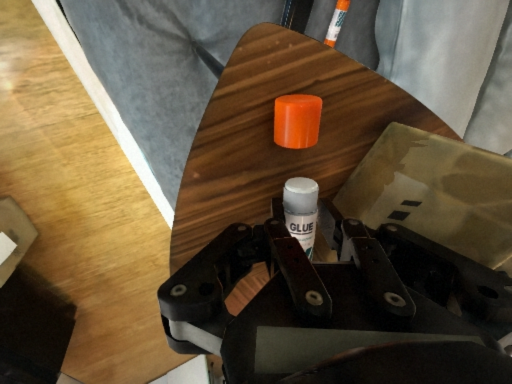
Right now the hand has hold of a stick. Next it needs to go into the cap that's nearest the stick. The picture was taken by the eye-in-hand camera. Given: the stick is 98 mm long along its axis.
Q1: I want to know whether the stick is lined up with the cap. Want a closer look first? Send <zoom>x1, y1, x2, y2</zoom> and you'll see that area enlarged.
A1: <zoom>220, 120, 380, 280</zoom>
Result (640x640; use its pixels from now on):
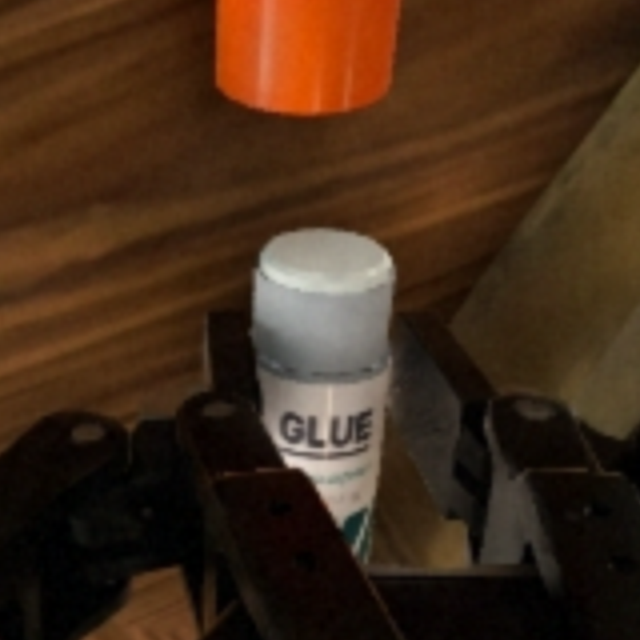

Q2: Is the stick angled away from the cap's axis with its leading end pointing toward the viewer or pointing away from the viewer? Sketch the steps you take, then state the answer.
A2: Leading end at (325,249)
30 mm back along its center line: (315,394)
If it were straight, that would be at (313,381)
The difference has a component of 14.3 px toward the viewer
At about 3.3 px/mm, that's 14.3 / 3.3 = 4.3 mm
Its back end leans asin(4.3 / 30) = 8° that way, so its leading end points away from the viewer
=> away

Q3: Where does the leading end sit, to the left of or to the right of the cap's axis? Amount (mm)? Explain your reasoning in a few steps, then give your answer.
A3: Leading end at (325,249), cap at (302,81)
Gap along the axis ≈ 30.5 mm
Pushed straight in, it lands at (341,83)
Its miss has a component of 39.4 px to the right
Scale that way ≈ 6.41 px/mm
Offset = 39.4 / 6.41 = 6.1 mm
=> 6.1 mm right

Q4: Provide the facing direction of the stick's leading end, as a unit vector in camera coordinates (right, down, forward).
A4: [-0.02, -0.91, -0.42]
